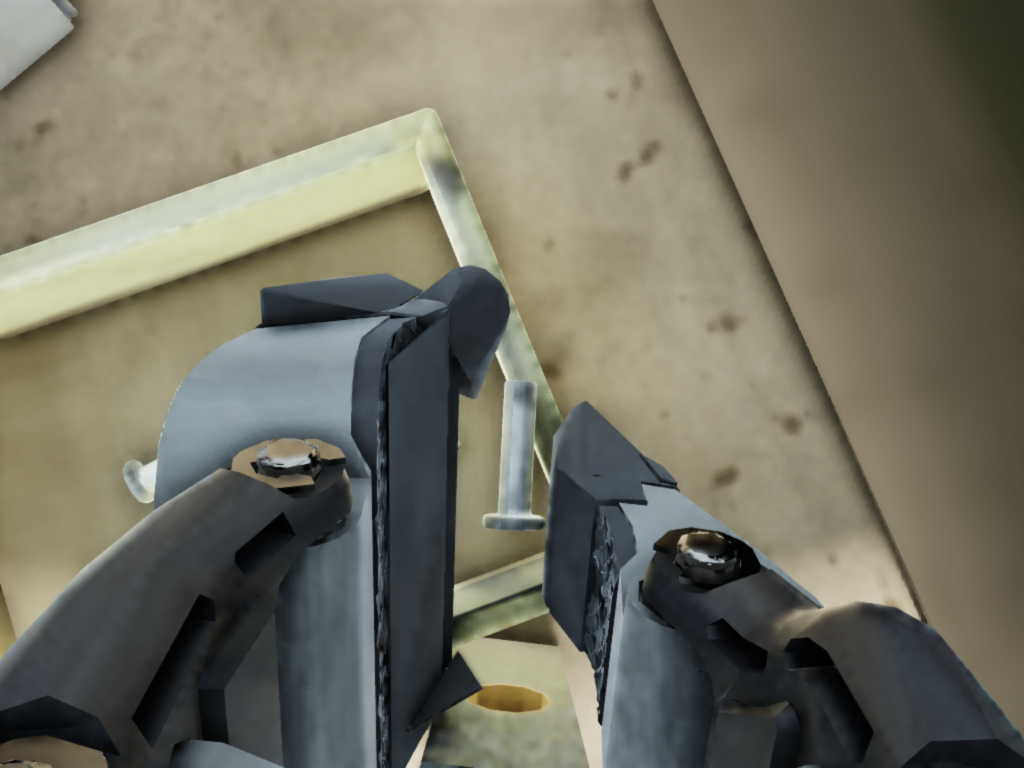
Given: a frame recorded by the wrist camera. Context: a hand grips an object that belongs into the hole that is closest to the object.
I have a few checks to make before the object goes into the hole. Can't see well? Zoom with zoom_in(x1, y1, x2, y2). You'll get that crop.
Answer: zoom_in(220, 198, 790, 768)
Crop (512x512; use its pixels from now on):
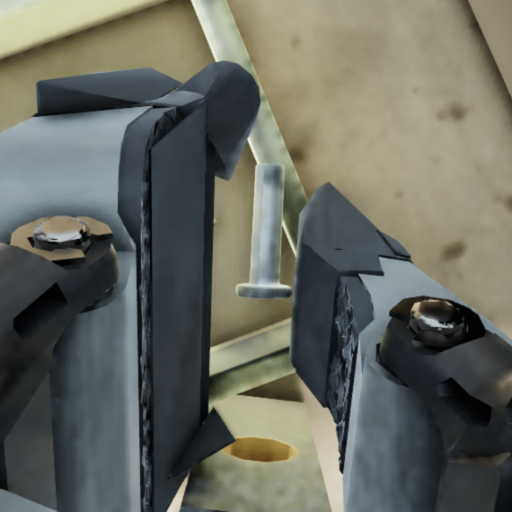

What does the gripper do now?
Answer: Swing the object's back end 4° to the right, pivoting on its leading end. Shift the object 2.0 mm to the right. Then guide it straight in.

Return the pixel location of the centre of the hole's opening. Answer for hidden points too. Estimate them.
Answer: (258, 449)

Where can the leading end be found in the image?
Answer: (263, 296)

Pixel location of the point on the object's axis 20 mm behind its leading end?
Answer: (269, 178)

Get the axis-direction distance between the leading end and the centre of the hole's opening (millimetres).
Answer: 25.4 mm

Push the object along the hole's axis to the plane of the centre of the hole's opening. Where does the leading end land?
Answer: (246, 448)

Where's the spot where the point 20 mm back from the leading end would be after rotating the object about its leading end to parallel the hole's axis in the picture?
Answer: (277, 179)
